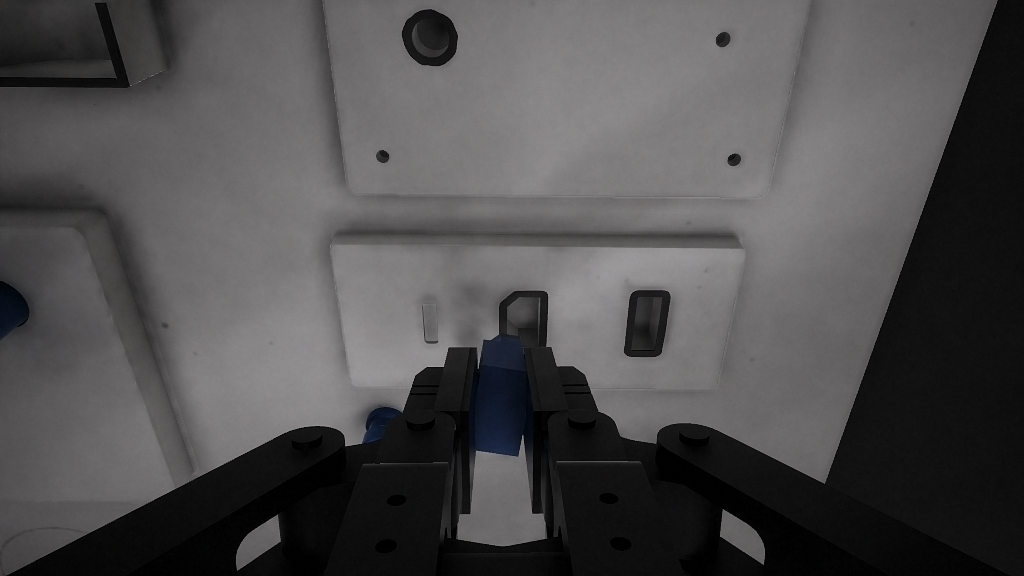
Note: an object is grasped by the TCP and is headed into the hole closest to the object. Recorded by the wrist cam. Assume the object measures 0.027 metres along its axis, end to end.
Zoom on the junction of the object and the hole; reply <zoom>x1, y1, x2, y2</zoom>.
<zoom>340, 210, 640, 510</zoom>
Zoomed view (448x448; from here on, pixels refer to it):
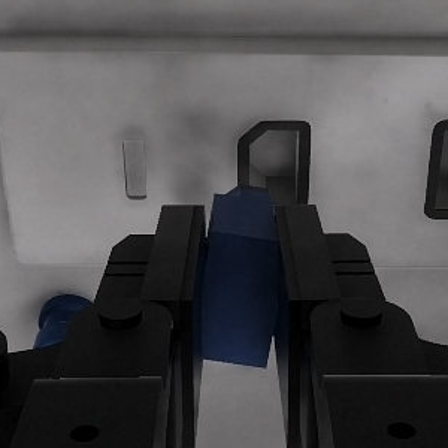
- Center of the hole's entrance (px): (273,170)
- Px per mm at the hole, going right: 5.0
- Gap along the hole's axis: 24 mm
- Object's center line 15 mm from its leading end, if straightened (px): (237,288)
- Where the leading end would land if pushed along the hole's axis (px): (241,156)

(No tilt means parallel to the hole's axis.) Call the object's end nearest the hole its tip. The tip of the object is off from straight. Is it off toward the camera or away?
away

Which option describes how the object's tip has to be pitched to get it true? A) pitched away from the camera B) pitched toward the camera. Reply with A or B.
B

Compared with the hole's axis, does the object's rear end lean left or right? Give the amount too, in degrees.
1° right

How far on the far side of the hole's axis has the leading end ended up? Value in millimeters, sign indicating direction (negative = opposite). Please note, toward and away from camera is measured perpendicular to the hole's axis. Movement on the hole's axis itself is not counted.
-3

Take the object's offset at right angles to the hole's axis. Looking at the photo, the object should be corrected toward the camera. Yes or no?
No

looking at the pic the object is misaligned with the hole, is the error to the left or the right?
to the left
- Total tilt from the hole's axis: 15°
